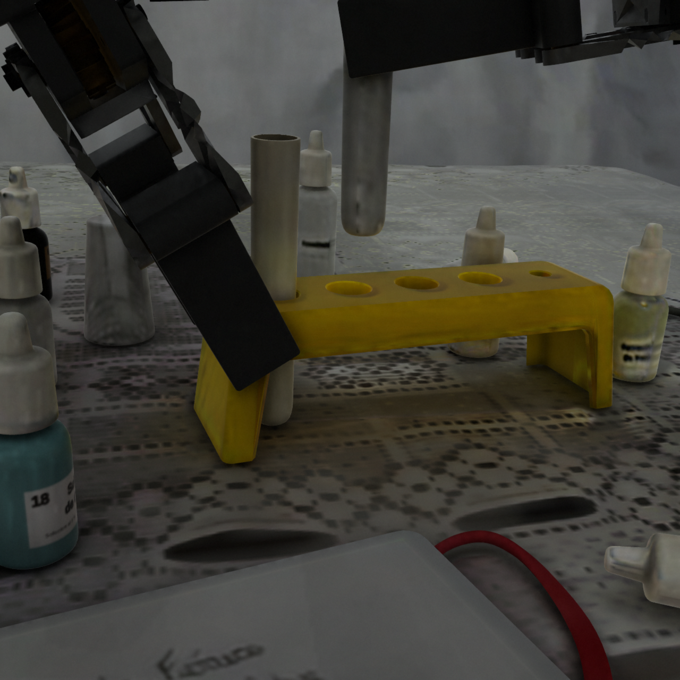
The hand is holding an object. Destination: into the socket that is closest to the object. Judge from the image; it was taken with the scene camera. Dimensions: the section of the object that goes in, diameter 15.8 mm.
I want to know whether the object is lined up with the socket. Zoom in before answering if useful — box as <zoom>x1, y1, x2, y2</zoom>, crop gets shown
<zoom>250, 60, 520, 330</zoom>
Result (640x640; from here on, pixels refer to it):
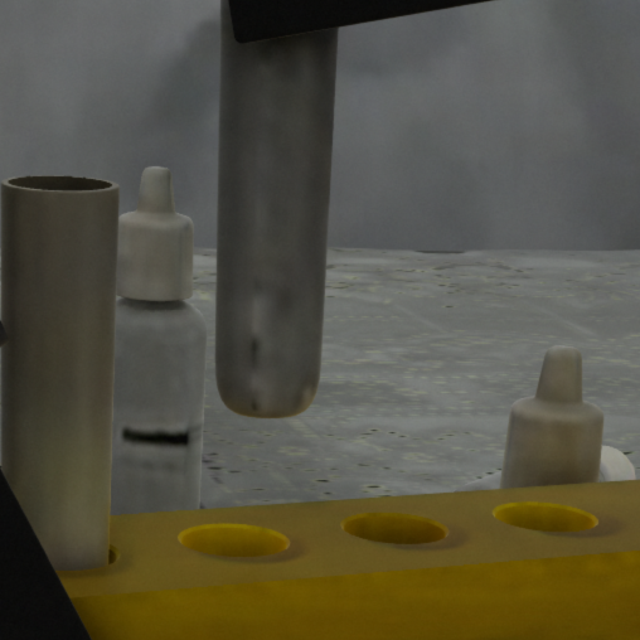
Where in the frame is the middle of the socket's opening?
(234, 539)
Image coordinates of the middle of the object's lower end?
(266, 411)
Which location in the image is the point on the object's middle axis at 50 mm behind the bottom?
(277, 64)
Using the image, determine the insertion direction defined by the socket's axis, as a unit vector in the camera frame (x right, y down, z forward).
[-0.05, 0.93, 0.35]
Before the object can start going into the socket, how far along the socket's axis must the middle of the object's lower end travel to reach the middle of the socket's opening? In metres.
0.0184 m
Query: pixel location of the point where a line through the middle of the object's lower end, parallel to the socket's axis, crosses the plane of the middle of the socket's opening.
(259, 529)
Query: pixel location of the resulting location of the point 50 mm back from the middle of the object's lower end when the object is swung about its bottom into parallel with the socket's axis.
(286, 65)
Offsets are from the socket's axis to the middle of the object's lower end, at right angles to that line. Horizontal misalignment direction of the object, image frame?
right
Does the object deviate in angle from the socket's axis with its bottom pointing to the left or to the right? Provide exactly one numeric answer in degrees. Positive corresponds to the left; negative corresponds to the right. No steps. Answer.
-1
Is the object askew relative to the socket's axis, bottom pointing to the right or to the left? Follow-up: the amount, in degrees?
Right, 1 degree
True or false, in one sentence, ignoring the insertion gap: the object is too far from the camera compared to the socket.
True, it is too far from the camera.
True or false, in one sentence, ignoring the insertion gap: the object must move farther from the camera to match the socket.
False, it must not move farther from the camera.
